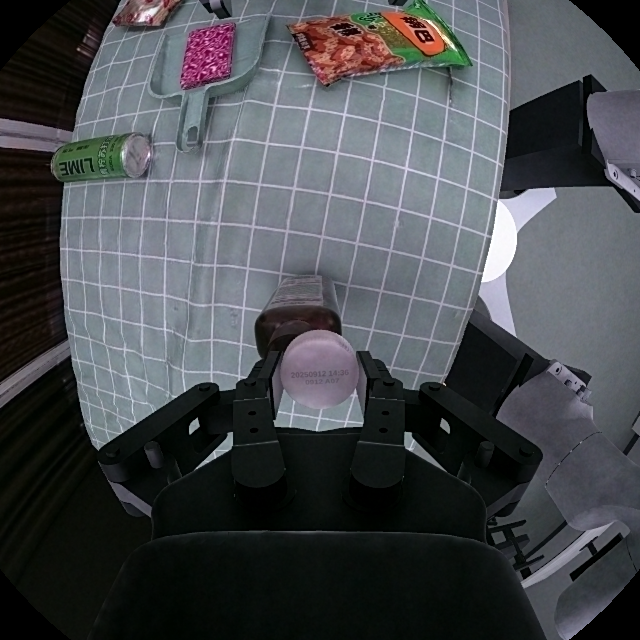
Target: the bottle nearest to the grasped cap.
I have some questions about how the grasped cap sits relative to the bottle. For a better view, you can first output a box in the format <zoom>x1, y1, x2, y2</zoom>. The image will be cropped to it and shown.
<zoom>210, 270, 410, 470</zoom>
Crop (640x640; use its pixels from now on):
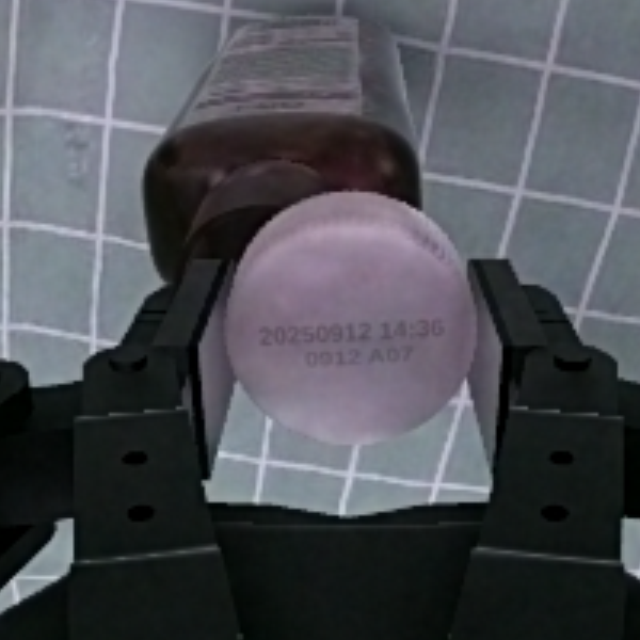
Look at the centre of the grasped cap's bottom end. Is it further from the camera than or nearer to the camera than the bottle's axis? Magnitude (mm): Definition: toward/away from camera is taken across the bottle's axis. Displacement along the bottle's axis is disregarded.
3 mm nearer
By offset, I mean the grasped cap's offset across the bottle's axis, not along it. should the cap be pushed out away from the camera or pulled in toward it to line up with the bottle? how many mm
pushed out away from the camera, 3 mm
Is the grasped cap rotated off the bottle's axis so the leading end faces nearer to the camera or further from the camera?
further
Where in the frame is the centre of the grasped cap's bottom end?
[351, 304]
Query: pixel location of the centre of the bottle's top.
[265, 290]
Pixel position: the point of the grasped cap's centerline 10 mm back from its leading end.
[350, 327]
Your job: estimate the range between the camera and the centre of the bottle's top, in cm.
16.5 cm
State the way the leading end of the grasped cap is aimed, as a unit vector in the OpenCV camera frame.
[0.00, -0.24, 0.97]
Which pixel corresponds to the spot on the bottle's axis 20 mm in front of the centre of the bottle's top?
[254, 347]
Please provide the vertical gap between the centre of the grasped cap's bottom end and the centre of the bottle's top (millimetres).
7
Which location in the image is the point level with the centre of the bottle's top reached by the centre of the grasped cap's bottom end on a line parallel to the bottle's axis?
[351, 284]
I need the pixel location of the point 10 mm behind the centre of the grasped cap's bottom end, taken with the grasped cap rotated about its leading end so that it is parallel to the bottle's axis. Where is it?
[350, 333]
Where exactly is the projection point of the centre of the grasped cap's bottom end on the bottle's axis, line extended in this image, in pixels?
[262, 310]
